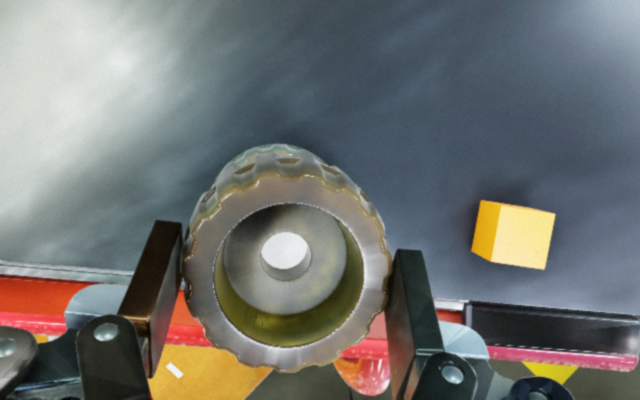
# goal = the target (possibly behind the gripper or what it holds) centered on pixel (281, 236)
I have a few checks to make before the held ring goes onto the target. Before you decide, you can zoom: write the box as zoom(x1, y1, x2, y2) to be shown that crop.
zoom(120, 70, 450, 400)
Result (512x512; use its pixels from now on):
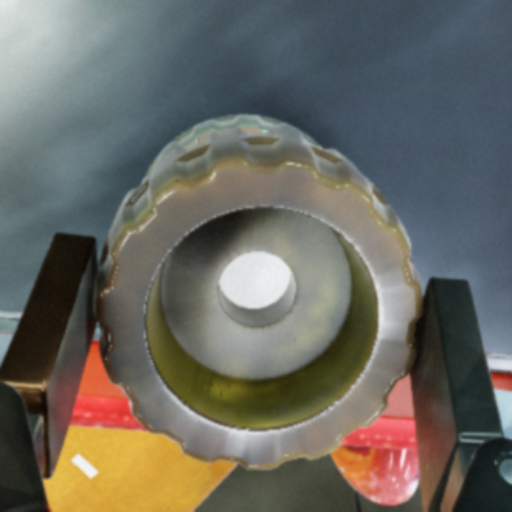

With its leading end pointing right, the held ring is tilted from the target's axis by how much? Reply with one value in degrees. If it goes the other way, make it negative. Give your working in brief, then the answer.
Leading end at (254, 272)
30 mm back along its center line: (262, 318)
If it were straight, that would be at (263, 305)
The difference has a component of 0.5 px left
At about 5.66 px/mm, that's 0.5 / 5.66 = 0.1 mm
Its tail end leans asin(0.1 / 30) = 0° that way
So: 0

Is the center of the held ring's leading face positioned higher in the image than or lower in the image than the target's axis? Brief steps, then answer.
Leading end at (254, 272), target at (250, 258)
Gap along the axis ≈ 3.2 mm
Pushed straight on, it lands at (253, 269)
Its miss has a component of 11.0 px down in the image
Scale that way ≈ 4.62 px/mm
Offset = 11.0 / 4.62 = 2.4 mm
So: Lower

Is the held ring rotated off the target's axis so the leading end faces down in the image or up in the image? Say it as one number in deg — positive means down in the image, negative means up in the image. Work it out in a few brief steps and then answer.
Leading end at (254, 272)
30 mm back along its center line: (262, 318)
If it were straight, that would be at (263, 305)
The difference has a component of 12.9 px down in the image
At about 5.54 px/mm, that's 12.9 / 5.54 = 2.3 mm
Its tail end leans asin(2.3 / 30) = 4° that way, so its leading end points up in the image
So: -4

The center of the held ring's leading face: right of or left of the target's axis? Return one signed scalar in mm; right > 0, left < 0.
0.6

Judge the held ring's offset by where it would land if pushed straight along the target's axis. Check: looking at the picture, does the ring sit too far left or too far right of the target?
Too far right
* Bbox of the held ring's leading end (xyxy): [104, 127, 397, 408]
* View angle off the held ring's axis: 16°
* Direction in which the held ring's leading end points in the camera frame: [-0.11, -0.19, 0.97]
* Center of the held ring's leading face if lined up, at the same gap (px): (251, 261)
